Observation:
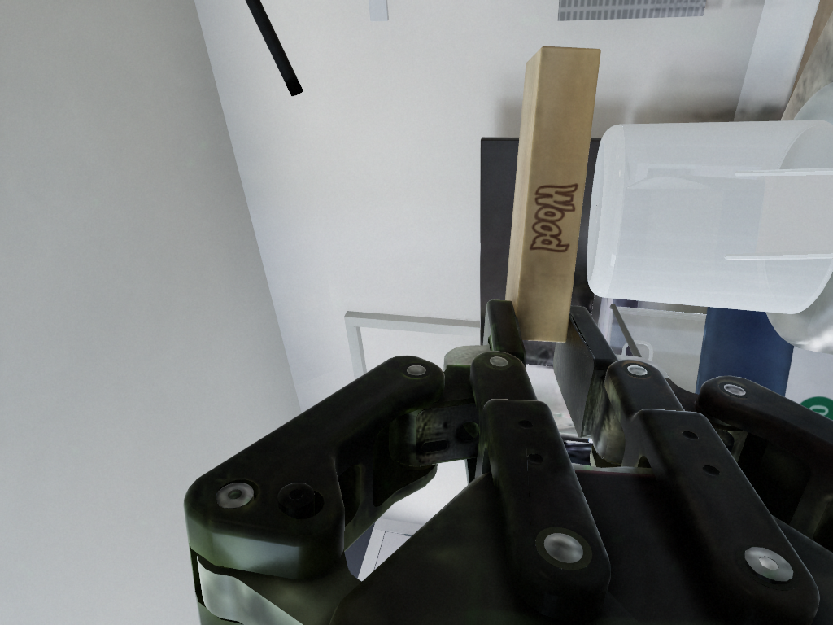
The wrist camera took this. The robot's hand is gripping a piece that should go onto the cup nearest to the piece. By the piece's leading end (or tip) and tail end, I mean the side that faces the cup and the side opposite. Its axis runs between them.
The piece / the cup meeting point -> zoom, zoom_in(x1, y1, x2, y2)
zoom_in(390, 10, 820, 440)
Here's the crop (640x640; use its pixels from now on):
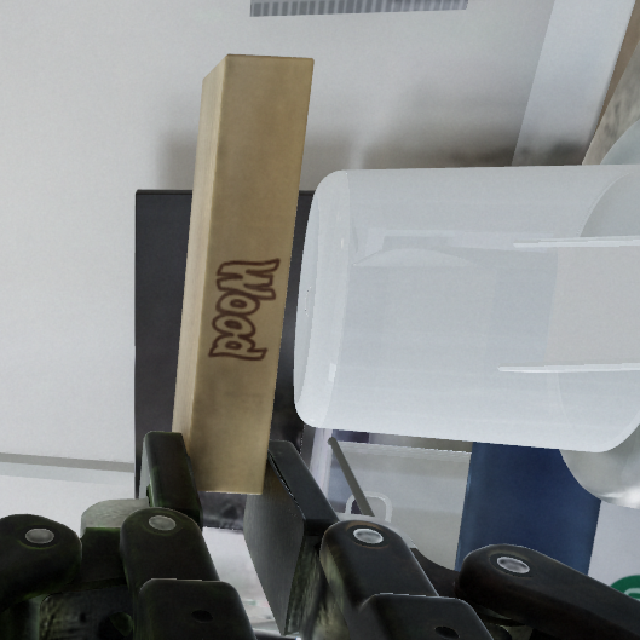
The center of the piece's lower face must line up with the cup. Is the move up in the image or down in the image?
down
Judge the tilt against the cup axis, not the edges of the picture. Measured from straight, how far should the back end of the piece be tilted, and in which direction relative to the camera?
11°, away from the camera
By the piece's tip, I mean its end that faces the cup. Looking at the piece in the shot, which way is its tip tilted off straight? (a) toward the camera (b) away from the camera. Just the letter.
b
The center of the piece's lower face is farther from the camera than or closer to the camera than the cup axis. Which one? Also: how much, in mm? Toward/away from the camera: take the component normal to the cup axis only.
Unclear from this view: probably between 2.0 mm farther and 13.0 mm farther. A closer look or another angle would help.
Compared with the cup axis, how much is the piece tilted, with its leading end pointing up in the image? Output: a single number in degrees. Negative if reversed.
-1
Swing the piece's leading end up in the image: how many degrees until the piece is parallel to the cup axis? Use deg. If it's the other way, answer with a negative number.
+1
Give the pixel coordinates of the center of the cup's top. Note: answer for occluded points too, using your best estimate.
(305, 301)
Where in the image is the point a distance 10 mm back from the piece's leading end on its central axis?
(217, 283)
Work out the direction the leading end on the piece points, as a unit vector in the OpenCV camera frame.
[1.00, 0.05, -0.02]
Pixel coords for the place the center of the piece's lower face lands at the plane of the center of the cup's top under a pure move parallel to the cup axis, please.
(303, 287)
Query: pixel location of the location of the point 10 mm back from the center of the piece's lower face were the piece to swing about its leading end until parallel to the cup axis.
(216, 284)
